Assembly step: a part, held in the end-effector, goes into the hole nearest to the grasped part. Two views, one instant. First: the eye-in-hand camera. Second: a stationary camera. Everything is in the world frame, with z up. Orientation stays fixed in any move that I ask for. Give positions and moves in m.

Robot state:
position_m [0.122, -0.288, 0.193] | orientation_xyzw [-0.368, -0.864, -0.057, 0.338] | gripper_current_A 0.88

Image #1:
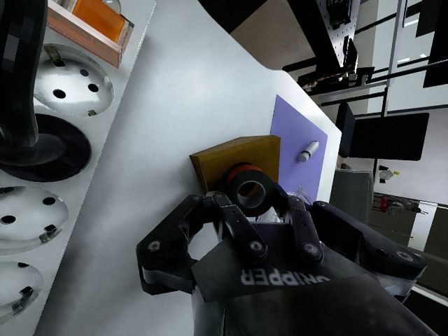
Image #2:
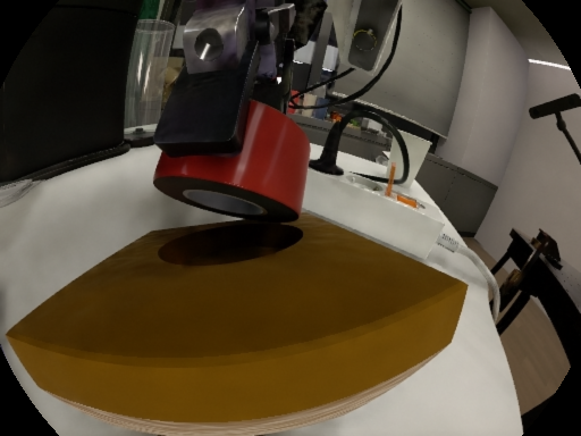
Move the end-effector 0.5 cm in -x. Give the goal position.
[0.117, -0.288, 0.193]
